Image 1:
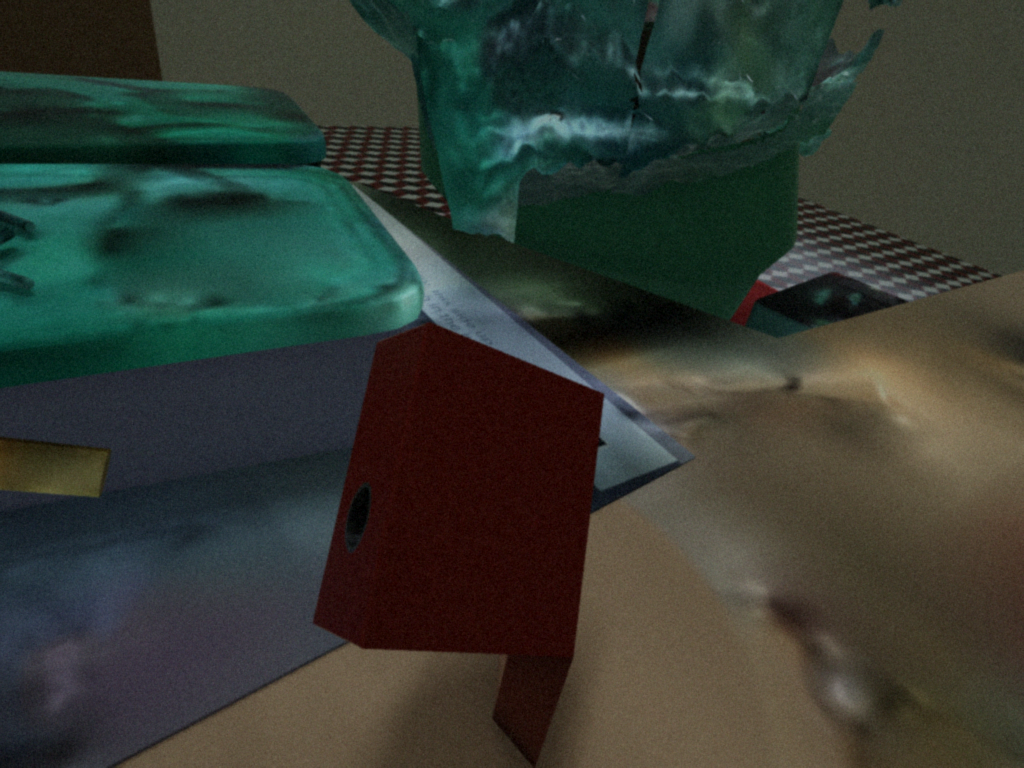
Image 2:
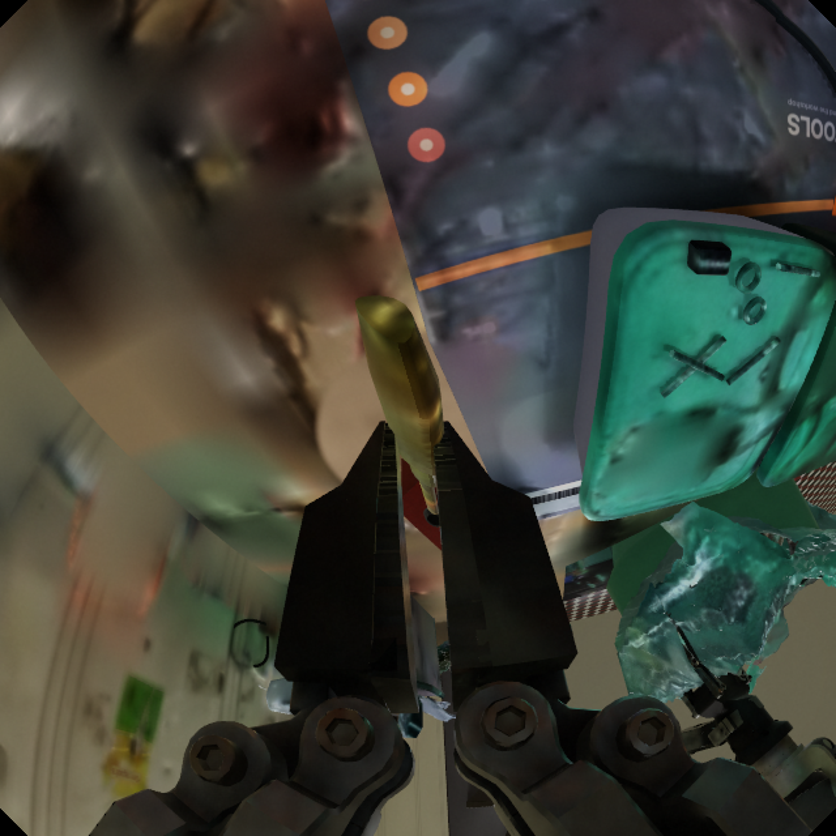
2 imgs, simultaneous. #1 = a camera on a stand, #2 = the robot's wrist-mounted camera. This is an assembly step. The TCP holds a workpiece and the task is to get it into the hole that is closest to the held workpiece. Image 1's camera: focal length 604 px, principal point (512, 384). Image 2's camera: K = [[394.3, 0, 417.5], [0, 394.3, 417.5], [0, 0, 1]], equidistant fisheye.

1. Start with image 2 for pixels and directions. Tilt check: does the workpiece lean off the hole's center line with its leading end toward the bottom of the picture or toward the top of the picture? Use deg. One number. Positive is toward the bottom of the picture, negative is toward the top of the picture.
6
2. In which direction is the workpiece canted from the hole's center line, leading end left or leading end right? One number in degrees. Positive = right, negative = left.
1
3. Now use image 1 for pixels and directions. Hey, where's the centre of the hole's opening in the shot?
(357, 516)
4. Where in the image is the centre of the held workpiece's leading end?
(107, 473)
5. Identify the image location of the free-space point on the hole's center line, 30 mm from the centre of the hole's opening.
(163, 482)
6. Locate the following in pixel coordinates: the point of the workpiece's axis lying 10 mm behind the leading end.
(14, 463)
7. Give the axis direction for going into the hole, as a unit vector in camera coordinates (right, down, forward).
[0.76, 0.29, 0.58]
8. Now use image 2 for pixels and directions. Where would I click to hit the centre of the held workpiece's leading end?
(432, 508)
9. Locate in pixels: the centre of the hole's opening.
(433, 516)
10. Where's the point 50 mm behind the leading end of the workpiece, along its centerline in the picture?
(426, 474)
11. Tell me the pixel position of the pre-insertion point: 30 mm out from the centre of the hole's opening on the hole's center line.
(432, 511)
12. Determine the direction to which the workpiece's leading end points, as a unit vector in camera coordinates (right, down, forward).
[0.08, 0.42, 0.90]
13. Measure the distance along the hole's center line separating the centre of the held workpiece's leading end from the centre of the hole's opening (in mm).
37 mm
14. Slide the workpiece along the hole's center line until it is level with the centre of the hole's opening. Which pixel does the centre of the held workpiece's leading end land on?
(434, 516)
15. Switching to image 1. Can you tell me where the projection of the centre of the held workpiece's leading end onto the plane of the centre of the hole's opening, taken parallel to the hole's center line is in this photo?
(356, 517)
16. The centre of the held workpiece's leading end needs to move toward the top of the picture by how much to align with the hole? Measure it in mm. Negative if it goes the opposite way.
0
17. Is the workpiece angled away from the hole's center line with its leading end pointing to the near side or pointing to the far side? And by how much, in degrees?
near side, 3°
